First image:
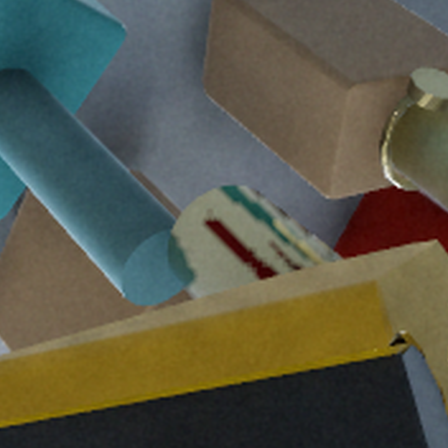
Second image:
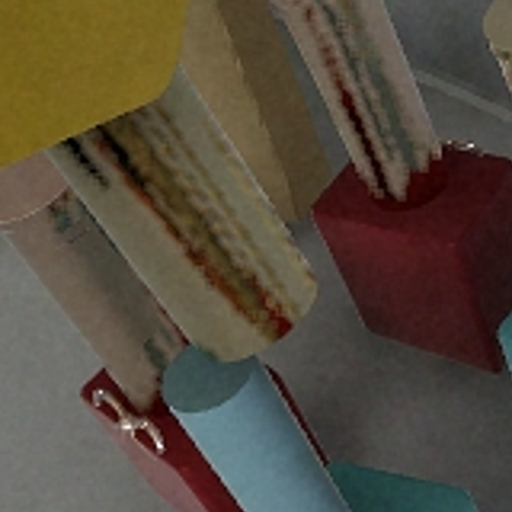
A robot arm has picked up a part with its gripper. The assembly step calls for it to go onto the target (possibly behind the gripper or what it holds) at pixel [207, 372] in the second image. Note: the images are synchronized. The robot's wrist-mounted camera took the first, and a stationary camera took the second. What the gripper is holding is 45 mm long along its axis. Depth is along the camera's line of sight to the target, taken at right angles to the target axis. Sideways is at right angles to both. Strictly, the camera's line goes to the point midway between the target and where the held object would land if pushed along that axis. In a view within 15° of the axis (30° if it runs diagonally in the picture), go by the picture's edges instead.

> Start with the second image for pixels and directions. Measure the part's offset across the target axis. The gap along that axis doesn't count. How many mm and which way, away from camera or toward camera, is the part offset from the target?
0.9 mm away from the camera.
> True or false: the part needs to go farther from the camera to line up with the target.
False
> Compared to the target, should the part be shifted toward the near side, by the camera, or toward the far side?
Toward the near side, 0.9 mm.
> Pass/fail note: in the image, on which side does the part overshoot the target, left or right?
Right
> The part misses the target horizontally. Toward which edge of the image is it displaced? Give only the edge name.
right
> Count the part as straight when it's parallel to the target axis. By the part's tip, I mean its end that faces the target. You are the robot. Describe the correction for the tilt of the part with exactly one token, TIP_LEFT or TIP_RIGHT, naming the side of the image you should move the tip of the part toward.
TIP_LEFT
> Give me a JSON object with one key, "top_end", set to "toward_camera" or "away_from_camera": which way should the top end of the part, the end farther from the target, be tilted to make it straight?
{"top_end": "toward_camera"}
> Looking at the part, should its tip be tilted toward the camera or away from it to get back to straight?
away
